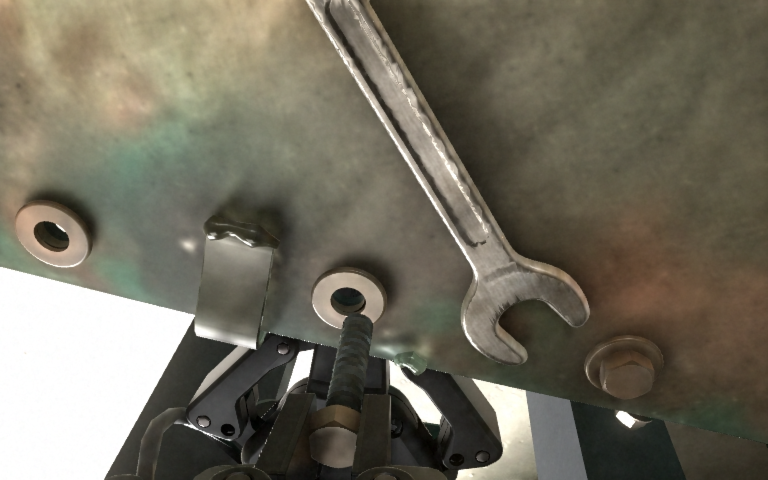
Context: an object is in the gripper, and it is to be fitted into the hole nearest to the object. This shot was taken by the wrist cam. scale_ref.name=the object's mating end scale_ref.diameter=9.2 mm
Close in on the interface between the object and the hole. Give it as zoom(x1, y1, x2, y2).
zoom(310, 280, 470, 440)
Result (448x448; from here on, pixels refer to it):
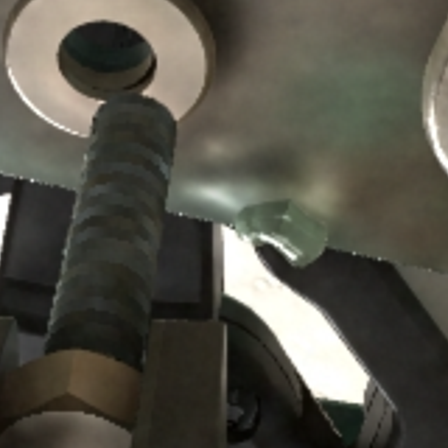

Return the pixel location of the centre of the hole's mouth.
(107, 61)

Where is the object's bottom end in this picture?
(135, 122)

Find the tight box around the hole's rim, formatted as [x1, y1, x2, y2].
[57, 20, 156, 101]

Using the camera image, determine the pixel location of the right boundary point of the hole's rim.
(156, 71)

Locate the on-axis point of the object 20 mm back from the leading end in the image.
(112, 252)

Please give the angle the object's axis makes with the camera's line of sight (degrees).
39 deg

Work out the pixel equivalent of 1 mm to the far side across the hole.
7.2

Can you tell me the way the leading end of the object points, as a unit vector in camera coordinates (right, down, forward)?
[0.08, -0.52, 0.85]

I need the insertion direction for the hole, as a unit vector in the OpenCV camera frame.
[0.09, -0.51, 0.85]

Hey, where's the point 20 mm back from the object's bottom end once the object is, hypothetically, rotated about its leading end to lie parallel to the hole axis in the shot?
(109, 252)

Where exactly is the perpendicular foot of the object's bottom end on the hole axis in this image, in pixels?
(95, 111)

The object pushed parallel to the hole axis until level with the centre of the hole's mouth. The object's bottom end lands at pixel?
(145, 71)

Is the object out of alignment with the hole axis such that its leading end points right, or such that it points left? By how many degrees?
left, 1 deg

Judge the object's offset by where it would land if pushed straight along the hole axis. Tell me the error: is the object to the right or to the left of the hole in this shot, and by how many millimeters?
To the right, 4.4 millimeters

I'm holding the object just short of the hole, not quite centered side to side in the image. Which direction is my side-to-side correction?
Leftward.
